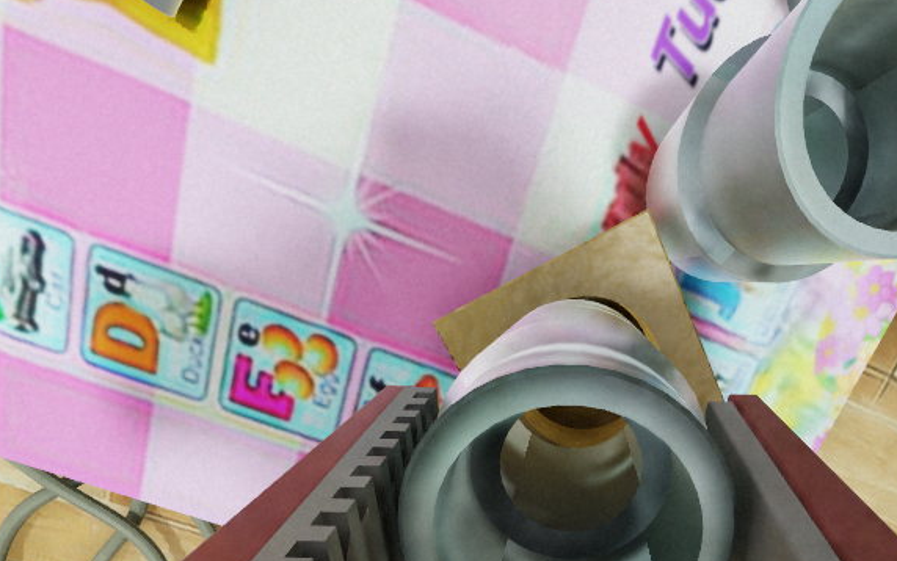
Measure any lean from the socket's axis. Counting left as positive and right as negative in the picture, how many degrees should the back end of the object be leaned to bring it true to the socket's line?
-2°
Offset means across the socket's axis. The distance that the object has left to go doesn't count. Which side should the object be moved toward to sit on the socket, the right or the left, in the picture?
right
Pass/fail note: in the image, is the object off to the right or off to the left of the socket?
Off to the left
